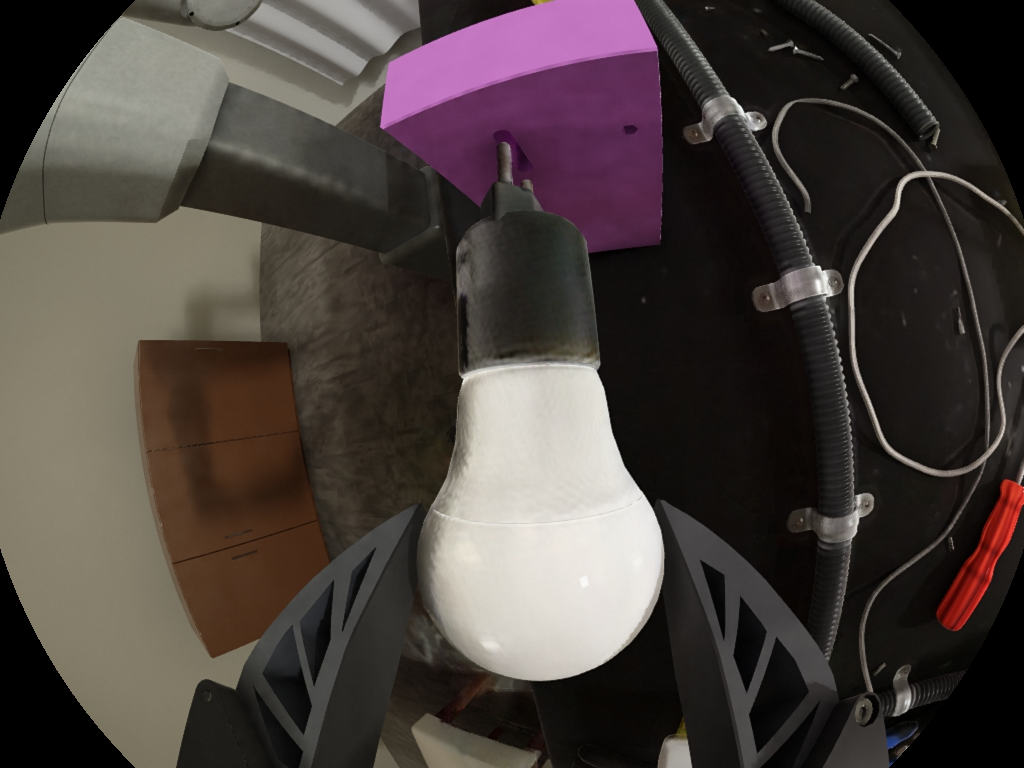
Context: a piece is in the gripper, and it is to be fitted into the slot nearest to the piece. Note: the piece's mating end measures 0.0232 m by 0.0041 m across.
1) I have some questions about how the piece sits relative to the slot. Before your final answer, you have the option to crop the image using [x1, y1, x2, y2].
[200, 70, 630, 500]
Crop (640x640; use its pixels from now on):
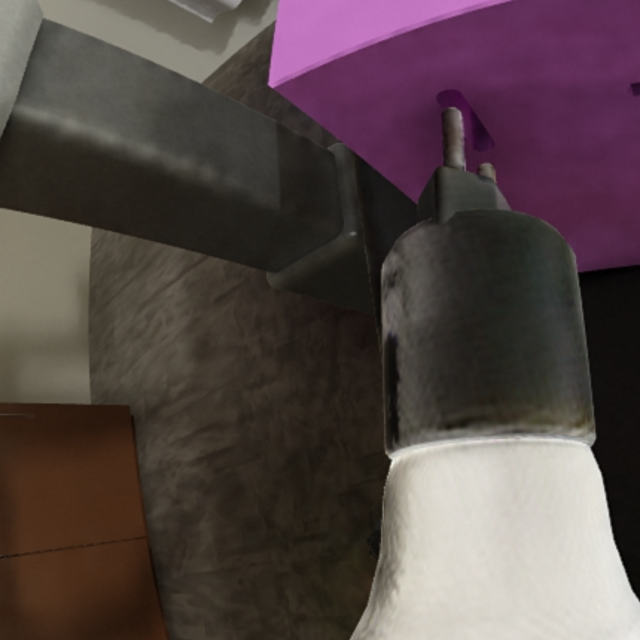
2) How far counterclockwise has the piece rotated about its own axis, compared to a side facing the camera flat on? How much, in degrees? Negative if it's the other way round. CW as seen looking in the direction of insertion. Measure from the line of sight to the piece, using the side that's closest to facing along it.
18
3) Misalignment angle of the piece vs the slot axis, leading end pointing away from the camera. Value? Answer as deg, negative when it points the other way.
8
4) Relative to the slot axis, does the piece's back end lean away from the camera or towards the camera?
towards
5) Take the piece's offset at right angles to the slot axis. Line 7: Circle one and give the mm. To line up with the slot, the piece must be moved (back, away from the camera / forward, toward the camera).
Forward, toward the camera, 2.8 mm
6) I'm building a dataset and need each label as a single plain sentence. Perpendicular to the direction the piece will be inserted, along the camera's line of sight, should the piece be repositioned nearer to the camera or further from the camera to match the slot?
It should be repositioned nearer to the camera.
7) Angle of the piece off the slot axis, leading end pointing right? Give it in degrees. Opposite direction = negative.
0
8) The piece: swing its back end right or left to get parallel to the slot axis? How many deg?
0 degrees
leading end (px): (469, 141)
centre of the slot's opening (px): (467, 122)
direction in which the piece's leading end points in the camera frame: [-0.06, -0.99, 0.13]
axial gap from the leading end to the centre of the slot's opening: 2.7 mm
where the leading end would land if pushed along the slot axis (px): (468, 130)
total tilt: 8 degrees
